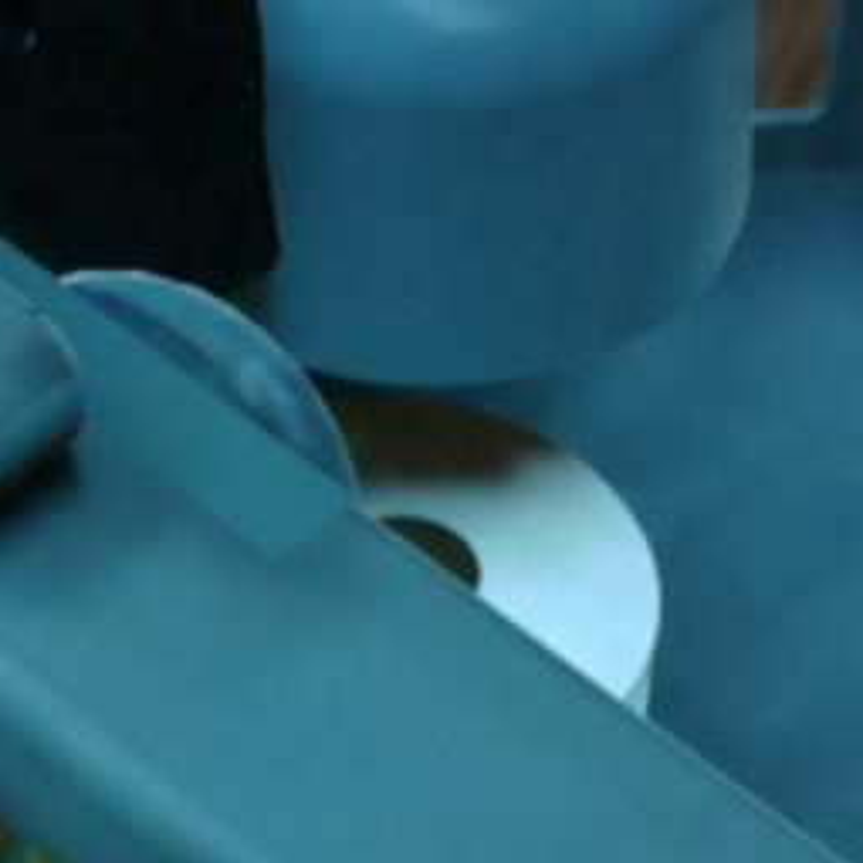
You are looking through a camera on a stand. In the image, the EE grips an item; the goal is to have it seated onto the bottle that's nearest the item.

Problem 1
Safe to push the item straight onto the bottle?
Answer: No. Tilt the item's rear end 5 deg to the right, pivoting on its bottom. Shift the item 2.0 mm to the right and 11.2 mm nearer to the camera. Then slide it straight on.
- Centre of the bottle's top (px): (408, 569)
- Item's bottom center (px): (429, 168)
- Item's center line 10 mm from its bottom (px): (433, 26)
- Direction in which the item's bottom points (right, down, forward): [0.00, 0.69, 0.72]
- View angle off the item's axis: 48 deg
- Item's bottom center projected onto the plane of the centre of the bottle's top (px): (393, 417)
